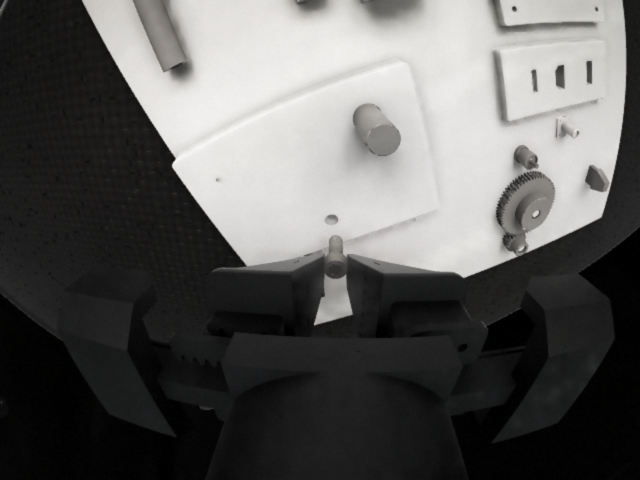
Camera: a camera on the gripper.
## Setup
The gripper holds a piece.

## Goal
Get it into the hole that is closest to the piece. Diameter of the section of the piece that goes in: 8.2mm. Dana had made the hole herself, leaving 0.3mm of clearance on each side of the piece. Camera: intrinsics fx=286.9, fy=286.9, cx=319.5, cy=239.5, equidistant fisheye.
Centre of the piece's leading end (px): (335, 240)
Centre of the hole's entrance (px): (331, 220)
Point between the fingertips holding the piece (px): (338, 260)
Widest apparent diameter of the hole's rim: 13 px
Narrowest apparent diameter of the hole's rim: 11 px
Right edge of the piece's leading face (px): (342, 239)
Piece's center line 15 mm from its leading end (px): (335, 255)
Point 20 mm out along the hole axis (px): (334, 239)
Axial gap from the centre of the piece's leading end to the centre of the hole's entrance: 23.3 mm
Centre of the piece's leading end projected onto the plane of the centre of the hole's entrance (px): (332, 217)
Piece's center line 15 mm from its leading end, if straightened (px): (338, 257)

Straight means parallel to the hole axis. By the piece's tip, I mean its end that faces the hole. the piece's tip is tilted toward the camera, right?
no

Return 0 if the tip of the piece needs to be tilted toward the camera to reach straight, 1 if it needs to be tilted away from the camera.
0

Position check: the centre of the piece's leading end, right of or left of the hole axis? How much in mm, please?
0.7 mm right

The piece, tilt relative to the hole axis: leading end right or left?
Right
